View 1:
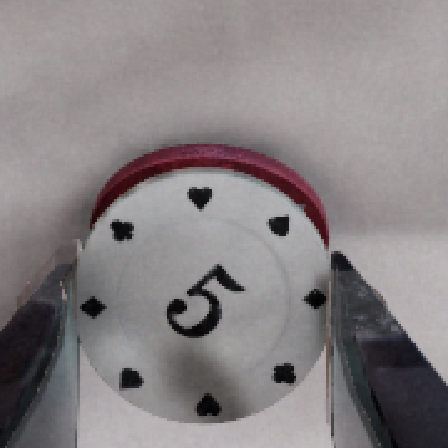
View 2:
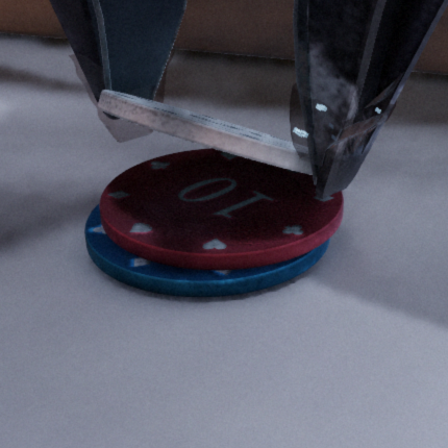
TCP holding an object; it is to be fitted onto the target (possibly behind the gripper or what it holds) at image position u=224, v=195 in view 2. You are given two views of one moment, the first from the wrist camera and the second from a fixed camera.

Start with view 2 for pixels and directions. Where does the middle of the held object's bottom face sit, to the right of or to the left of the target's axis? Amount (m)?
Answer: Right, 0.0001 m
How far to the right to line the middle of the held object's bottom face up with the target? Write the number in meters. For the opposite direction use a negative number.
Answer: -0.0001
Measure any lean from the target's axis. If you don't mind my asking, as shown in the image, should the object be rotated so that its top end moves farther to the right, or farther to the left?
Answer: Its top end should move 18° farther to the left.
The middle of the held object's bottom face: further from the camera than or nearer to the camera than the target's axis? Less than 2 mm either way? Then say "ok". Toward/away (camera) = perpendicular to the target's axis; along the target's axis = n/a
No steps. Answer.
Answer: ok
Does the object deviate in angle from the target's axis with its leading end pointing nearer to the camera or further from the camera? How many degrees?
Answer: Nearer, 20°
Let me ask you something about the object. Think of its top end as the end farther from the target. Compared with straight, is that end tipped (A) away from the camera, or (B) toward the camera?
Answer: A
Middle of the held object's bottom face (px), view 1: [204, 290]
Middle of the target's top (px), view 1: [208, 243]
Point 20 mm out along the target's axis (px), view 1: [200, 365]
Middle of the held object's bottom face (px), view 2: [222, 144]
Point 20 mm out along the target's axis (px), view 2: [218, 78]
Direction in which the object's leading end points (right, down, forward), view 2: [-0.29, 0.95, 0.11]
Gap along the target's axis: 0.0089 m
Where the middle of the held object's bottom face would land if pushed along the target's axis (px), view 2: [224, 194]
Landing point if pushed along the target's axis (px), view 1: [207, 241]
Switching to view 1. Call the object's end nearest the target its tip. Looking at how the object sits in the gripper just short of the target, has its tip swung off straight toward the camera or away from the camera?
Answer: Its tip has swung 27° away from the camera.
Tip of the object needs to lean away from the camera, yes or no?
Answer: No
